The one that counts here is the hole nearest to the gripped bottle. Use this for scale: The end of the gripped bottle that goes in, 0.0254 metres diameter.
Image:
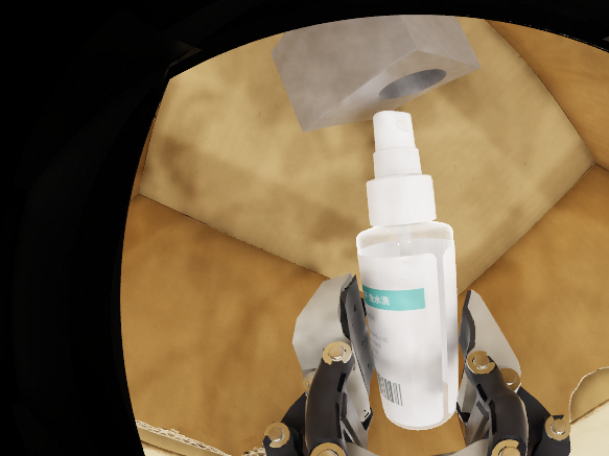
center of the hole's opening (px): (412, 84)
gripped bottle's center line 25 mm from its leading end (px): (398, 173)
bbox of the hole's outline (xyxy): [378, 69, 446, 99]
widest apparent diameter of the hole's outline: 72 px
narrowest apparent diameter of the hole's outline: 19 px
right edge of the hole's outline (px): (446, 74)
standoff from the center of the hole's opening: 7.1 mm
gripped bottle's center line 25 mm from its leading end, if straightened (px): (414, 169)
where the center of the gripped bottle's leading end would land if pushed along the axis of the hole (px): (385, 99)

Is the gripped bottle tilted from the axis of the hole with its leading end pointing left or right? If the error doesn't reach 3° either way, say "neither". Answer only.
right

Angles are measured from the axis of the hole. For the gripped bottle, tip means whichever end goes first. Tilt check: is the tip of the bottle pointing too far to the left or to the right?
right

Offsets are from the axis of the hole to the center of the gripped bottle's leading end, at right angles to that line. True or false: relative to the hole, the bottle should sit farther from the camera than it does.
False

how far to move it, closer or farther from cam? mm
closer, 6.3 mm

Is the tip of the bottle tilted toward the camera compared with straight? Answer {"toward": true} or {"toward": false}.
{"toward": false}

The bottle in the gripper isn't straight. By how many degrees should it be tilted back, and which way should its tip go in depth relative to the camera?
7°, tip toward the camera
